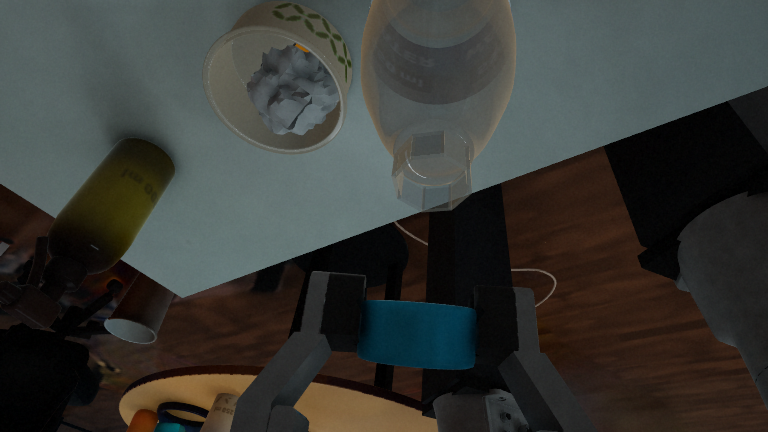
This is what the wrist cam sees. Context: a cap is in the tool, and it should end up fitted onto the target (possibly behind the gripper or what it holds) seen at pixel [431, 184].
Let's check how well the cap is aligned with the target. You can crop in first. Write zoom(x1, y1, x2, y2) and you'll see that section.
zoom(250, 62, 620, 432)
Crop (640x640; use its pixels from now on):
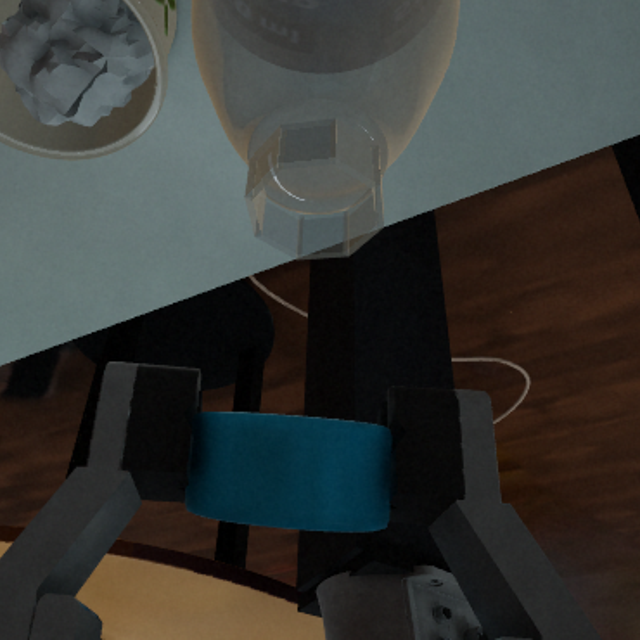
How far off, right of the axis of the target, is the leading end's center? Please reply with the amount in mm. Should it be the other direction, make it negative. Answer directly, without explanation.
-2.2
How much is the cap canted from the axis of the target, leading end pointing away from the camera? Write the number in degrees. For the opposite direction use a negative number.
-29.4
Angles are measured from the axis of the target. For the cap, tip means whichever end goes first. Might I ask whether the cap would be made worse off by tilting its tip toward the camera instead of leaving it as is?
Yes
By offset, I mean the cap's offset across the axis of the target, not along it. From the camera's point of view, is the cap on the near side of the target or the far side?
The far side.
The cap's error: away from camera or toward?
Away from the camera.
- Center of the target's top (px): [314, 212]
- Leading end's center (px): [291, 419]
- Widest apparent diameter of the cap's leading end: 200 px
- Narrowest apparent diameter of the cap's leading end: 9 px
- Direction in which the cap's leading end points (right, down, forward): [0.08, -0.97, 0.23]
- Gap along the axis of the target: 37.0 mm
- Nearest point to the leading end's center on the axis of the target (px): [307, 383]
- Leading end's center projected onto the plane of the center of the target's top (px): [300, 251]
